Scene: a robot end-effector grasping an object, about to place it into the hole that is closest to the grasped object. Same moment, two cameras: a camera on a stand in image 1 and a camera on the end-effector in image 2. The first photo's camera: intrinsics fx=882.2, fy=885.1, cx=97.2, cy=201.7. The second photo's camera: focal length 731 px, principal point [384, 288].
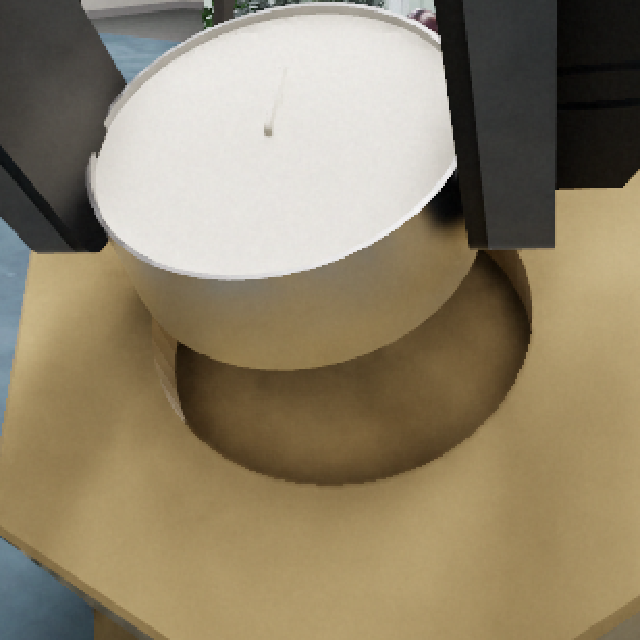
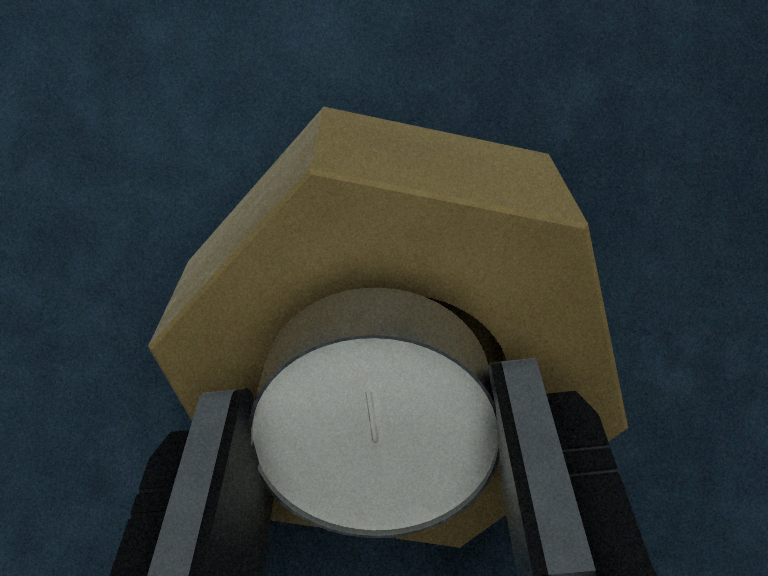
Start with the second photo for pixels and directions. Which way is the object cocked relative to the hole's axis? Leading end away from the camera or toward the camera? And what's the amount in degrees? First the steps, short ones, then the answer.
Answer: Leading end at [376, 387]
10 mm back along its center line: [375, 423]
If it were straight, that would be at [376, 427]
The difference has a component of 3.1 px toward the camera
At about 4.91 px/mm, that's 3.1 / 4.91 = 0.6 mm
Its back end leans asin(0.6 / 10) = 3° that way, so its leading end points away from the camera
Answer: Away, 3°
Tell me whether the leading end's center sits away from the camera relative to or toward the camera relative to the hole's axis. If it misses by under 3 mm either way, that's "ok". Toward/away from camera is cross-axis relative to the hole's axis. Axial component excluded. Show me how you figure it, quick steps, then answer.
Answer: The second photo: leading end at [376, 387], hole at [397, 390]
The first photo: leading end at [296, 222], hole at [326, 304]
Let g be the gap along the axis, d the offset away from the second photo's camera, and s the offset to the right in the second photo
s ≈ -3.5 mm
In the second photo it looks -0.7 mm out along the axis: 0.62 g + 0.78 d + 0.02 s = -0.7
In the first photo it looks 9.4 mm out along the axis: 0.55 g - 0.74 d - 0.4 s = 9.4
Solving: g = 6.5 mm, d = -6.0 mm
Answer: Toward
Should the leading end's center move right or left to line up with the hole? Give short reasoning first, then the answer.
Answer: Leading end at [376, 387], hole at [397, 390]
Gap along the axis ≈ 6.5 mm
Pushed straight in, it lands at [376, 363]
Its miss has a component of 19.8 px left
Scale that way ≈ 5.63 px/mm
Offset = 19.8 / 5.63 = 3.5 mm
Answer: Right
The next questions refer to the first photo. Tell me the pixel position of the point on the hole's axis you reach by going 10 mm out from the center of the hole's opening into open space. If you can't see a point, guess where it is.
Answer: [308, 252]
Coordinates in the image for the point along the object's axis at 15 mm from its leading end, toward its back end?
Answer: [265, 124]
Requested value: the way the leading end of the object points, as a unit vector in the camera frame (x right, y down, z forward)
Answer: [0.36, 0.66, 0.67]
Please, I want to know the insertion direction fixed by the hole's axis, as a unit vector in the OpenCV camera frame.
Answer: [0.37, 0.61, 0.71]
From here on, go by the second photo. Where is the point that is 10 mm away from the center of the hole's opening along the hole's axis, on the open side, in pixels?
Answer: [398, 428]
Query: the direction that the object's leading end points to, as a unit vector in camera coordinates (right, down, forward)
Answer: [0.01, -0.45, 0.89]
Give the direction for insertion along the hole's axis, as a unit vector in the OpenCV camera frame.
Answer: [0.00, -0.51, 0.86]
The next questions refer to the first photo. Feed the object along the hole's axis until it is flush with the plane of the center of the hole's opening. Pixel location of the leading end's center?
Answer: [308, 255]
